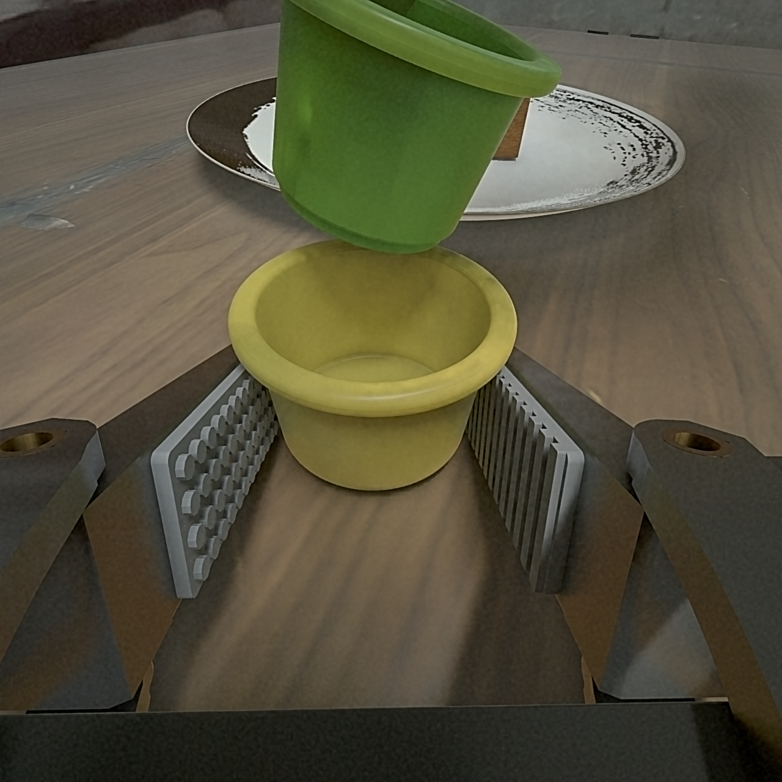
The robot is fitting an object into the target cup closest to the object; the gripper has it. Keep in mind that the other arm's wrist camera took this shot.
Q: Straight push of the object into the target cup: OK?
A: Not yet. Swing the object's back end 16° left and 3° to the far side, pivoting on its lower end. Shift the object 1.9 mm right and 22.6 mm to the near side. Then push it straight in.
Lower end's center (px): (365, 203)
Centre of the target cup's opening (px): (374, 298)
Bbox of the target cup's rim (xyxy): [253, 242, 493, 378]
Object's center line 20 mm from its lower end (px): (394, 101)
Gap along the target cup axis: 8.8 mm
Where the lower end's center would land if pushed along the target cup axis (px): (365, 242)
